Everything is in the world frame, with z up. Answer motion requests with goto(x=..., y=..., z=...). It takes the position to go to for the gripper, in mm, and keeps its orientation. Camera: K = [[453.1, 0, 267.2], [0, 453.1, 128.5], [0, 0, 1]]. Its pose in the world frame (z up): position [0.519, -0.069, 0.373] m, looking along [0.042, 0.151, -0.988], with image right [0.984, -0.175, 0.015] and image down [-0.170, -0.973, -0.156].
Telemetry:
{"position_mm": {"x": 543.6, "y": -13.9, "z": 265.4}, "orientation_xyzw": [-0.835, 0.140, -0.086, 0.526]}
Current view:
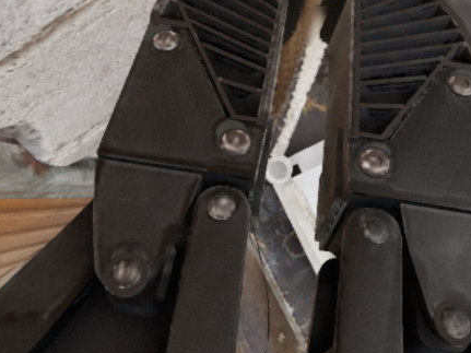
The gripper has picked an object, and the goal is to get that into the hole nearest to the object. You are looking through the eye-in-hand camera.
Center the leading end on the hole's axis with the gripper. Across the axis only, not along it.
goto(x=544.2, y=-27.9, z=265.4)
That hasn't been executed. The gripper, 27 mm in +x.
goto(x=570.6, y=-13.9, z=265.4)
